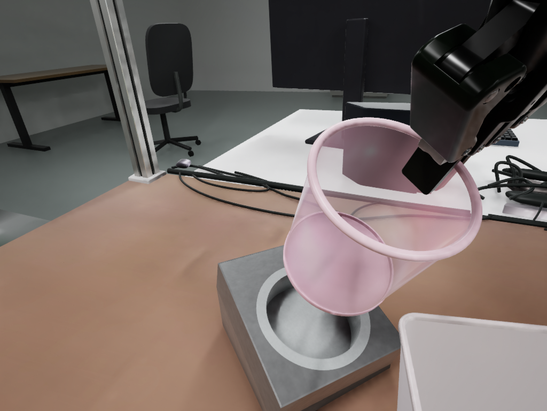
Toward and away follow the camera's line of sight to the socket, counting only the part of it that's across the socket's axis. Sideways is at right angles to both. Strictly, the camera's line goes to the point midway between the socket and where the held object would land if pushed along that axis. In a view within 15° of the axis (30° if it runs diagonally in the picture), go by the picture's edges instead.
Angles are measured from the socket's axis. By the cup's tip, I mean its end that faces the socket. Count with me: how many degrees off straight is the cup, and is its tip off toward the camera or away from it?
12.2 degrees, away from the camera.

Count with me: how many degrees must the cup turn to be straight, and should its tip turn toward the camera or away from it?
12.2 degrees, toward the camera.

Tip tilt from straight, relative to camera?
12.2° away from the camera.

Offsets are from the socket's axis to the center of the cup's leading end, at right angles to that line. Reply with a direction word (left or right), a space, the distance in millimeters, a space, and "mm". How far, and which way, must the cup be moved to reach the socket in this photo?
left 2 mm

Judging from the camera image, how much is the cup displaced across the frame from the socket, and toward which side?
2 mm toward the right

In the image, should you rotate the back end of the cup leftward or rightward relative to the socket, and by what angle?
Leftward, 6.1°

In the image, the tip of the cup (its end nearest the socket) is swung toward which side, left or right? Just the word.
left
